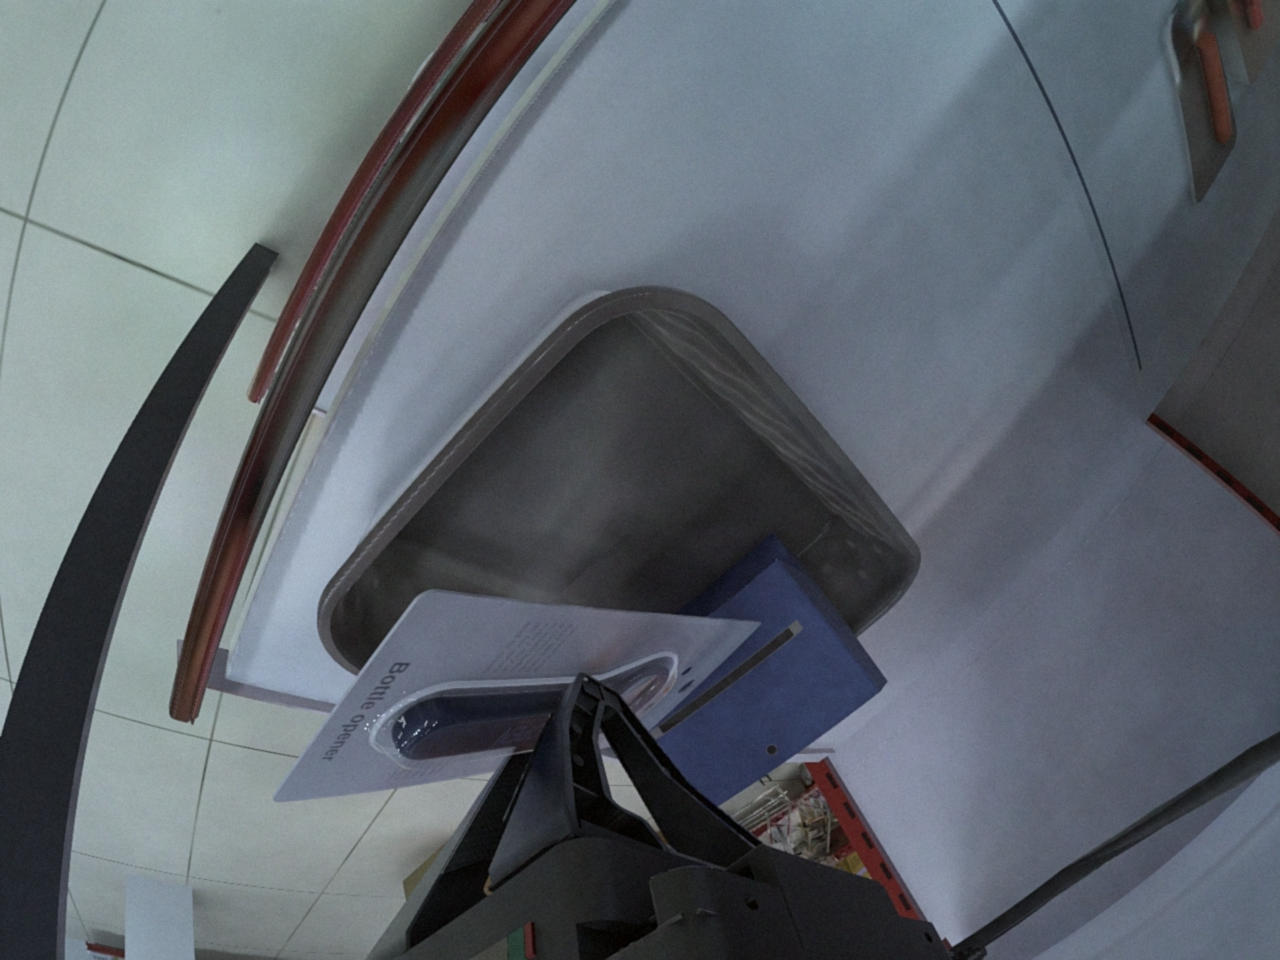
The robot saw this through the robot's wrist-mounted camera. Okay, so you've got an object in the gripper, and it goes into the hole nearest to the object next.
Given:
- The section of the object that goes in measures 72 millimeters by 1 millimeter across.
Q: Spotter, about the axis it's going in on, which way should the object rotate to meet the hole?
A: Clockwise
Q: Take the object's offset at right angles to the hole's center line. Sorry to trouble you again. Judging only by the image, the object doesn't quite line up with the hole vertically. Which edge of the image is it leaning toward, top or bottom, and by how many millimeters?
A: Top, 2.0 mm
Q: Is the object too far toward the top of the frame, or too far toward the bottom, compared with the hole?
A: Too far toward the top
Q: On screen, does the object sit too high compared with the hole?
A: Yes
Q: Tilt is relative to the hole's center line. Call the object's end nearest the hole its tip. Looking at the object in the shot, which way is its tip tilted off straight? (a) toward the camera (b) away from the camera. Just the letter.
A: a
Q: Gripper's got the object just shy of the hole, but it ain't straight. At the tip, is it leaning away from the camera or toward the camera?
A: Toward
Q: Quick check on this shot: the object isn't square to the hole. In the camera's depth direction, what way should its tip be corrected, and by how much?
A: Away from the camera, 4°
